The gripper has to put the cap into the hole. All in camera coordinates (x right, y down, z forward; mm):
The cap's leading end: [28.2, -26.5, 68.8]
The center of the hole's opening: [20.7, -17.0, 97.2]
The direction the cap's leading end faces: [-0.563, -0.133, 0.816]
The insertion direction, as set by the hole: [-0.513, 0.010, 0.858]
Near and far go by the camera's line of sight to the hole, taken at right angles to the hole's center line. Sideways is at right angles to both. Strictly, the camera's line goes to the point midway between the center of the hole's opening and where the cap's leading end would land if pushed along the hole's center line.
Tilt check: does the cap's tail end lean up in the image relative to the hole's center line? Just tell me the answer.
no
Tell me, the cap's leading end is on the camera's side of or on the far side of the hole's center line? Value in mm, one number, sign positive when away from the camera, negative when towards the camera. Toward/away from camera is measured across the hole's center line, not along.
-4.7
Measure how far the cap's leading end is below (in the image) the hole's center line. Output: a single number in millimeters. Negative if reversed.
-11.4
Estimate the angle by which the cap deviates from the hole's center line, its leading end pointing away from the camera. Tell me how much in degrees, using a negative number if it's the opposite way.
-1
